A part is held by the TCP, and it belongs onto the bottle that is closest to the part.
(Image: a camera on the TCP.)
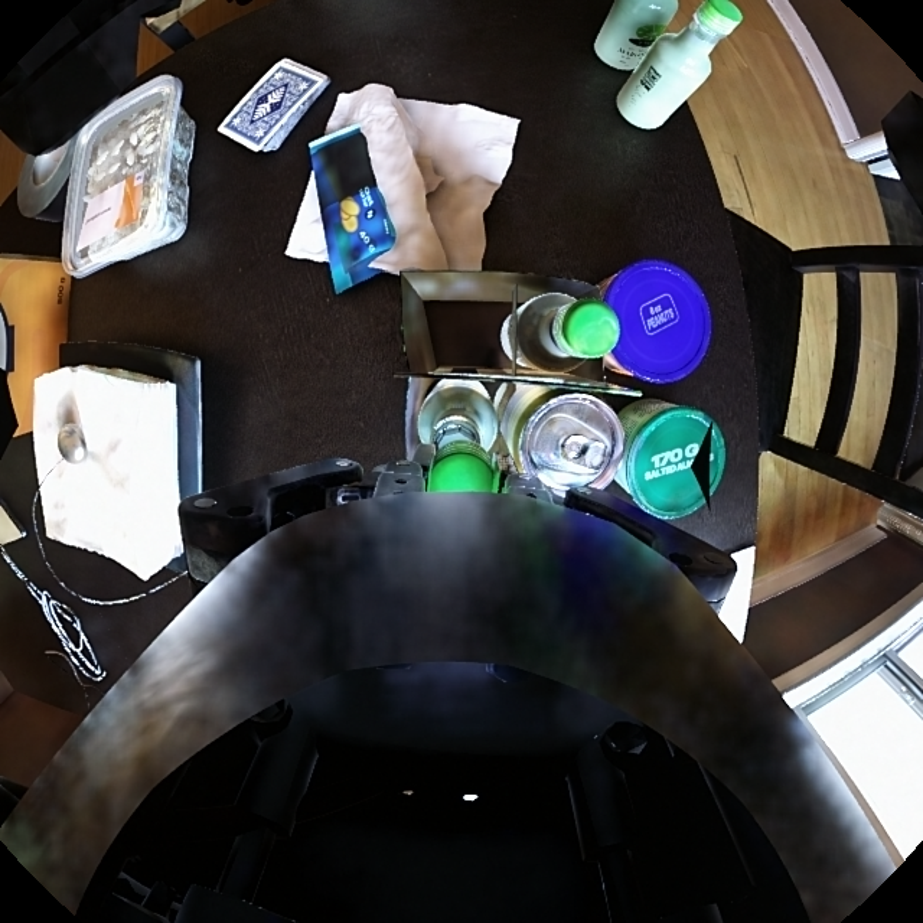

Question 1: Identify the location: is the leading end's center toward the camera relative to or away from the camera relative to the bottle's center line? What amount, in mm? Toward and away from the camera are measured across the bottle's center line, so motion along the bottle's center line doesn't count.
5.0 mm away
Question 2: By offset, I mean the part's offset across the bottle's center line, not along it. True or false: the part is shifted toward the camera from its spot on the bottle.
False
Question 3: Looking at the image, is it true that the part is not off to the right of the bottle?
No
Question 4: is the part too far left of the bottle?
no
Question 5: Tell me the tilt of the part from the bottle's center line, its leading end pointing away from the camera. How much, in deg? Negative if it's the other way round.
-3
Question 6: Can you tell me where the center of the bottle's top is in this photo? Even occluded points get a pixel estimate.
[456, 453]
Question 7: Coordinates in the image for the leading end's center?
[461, 468]
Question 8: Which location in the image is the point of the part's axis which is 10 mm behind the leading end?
[461, 477]
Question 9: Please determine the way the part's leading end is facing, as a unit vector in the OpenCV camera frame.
[0.01, -0.32, 0.95]
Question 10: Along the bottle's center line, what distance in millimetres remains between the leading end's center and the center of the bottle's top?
Can't tell exactly from nearly end-on: about 0 to 12 mm. A look from the side would help.
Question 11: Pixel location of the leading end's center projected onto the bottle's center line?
[455, 456]
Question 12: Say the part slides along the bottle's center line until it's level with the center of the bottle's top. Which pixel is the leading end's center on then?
[461, 464]
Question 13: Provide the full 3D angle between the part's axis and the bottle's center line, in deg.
3
